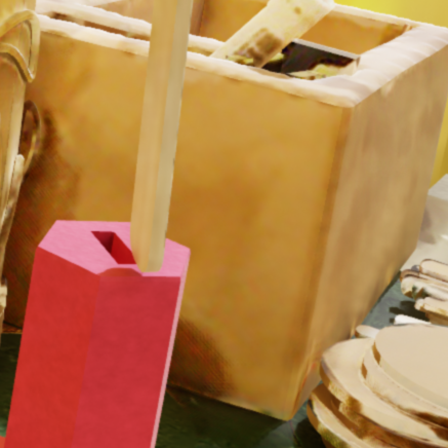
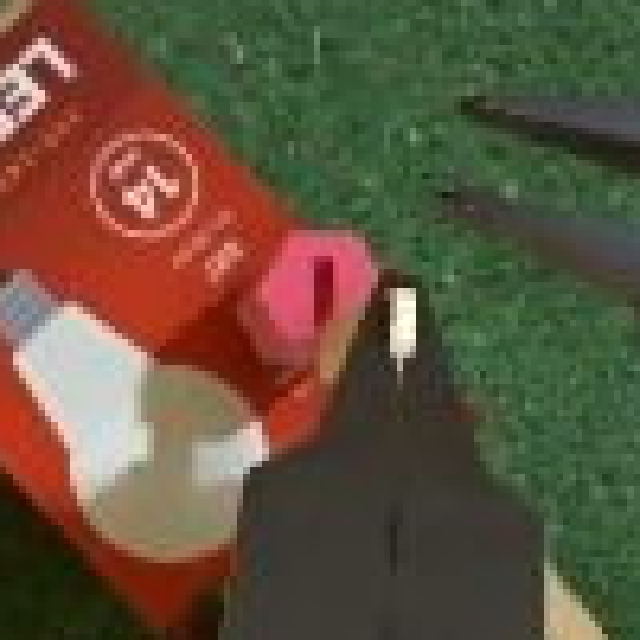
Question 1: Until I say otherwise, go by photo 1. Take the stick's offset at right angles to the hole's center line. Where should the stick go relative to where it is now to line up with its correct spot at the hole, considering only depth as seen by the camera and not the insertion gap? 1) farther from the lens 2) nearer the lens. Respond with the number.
1
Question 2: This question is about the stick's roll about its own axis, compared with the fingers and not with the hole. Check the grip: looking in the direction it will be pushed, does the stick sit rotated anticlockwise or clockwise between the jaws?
It sits rotated anticlockwise between the jaws.
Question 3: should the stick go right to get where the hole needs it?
no
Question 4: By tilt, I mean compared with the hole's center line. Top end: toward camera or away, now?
toward
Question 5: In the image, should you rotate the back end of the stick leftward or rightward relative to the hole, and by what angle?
Rightward, 4°
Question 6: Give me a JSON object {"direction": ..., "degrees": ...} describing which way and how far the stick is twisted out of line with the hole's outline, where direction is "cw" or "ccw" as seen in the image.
{"direction": "cw", "degrees": 7}
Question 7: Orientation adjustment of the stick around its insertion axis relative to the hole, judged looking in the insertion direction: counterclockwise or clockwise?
counterclockwise
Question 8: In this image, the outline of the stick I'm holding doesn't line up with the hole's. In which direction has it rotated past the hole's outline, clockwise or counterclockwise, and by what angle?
Clockwise, 7°.
